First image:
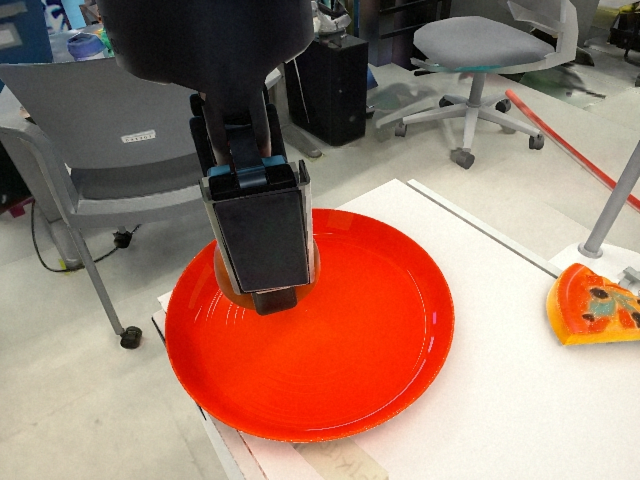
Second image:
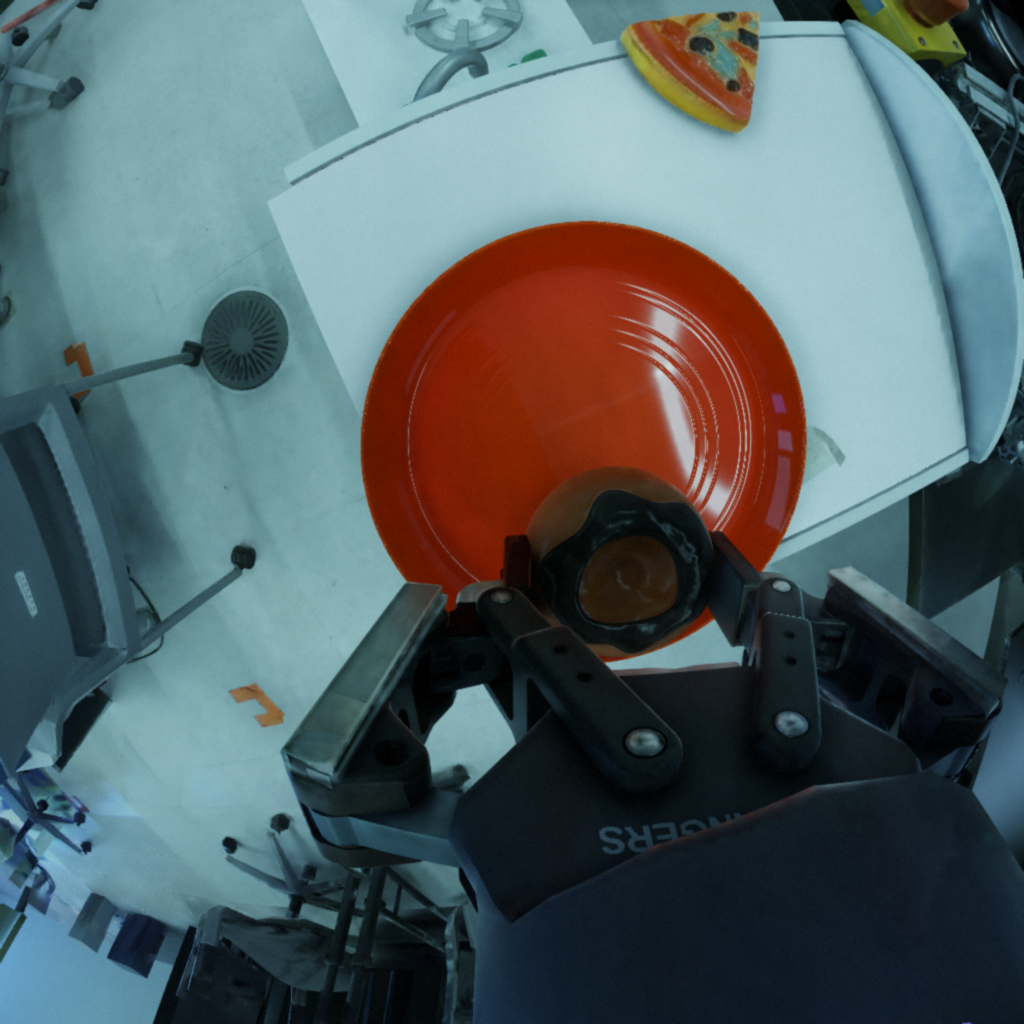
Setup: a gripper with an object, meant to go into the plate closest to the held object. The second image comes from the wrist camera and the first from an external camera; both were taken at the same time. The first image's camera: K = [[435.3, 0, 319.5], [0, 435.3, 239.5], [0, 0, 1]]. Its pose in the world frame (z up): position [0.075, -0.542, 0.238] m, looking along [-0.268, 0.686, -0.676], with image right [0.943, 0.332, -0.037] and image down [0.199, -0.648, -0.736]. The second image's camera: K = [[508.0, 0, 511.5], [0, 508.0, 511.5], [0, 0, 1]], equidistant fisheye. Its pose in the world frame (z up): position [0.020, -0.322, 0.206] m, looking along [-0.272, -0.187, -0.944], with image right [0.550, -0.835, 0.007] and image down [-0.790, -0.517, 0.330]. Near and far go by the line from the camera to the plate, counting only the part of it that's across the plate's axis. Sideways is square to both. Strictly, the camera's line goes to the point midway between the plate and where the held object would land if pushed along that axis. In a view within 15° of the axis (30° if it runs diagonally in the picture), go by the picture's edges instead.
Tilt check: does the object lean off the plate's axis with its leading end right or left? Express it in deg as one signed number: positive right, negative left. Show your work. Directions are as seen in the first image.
Leading end at [268, 271]
10 mm back along its center line: [267, 259]
If it were straight, that would be at [266, 259]
The difference has a component of 1.1 px right
At about 1.76 px/mm, that's 1.1 / 1.76 = 0.6 mm
Its back end leans asin(0.6 / 10) = 3° that way, so its leading end points left
Answer: -3
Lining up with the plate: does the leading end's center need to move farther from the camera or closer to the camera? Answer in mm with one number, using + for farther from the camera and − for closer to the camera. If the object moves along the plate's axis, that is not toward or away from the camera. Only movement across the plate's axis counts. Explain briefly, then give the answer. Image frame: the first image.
The first image: leading end at [268, 271], plate at [310, 298]
The second image: leading end at [612, 554], plate at [600, 462]
Let g be the gap along the axis, d the offset away from the first image's camera, and s the offset to the right in the first image
s ≈ -23.8 mm
In the first image it looks 17.7 mm out along the axis: 0.64 g + 0.77 d + 0.05 s = 17.7
In the second image it looks 27.2 mm out along the axis: 0.29 g - 0.66 d - 0.69 s = 27.2
Solving: g = 32.2 mm, d = -2.2 mm
Answer: 2.2
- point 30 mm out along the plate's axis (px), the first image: [308, 265]
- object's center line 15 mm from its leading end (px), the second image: [622, 571]
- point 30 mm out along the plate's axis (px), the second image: [616, 484]
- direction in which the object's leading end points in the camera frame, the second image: [-0.02, -0.27, 0.96]
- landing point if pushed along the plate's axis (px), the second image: [596, 521]
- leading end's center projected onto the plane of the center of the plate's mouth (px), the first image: [274, 305]
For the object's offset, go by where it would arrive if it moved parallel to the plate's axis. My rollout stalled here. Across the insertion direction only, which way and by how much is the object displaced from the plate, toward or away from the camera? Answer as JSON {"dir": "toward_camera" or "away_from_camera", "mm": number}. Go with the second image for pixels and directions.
{"dir": "away_from_camera", "mm": 20.2}
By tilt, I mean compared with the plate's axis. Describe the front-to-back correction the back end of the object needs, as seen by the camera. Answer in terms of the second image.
Leaning away from the camera
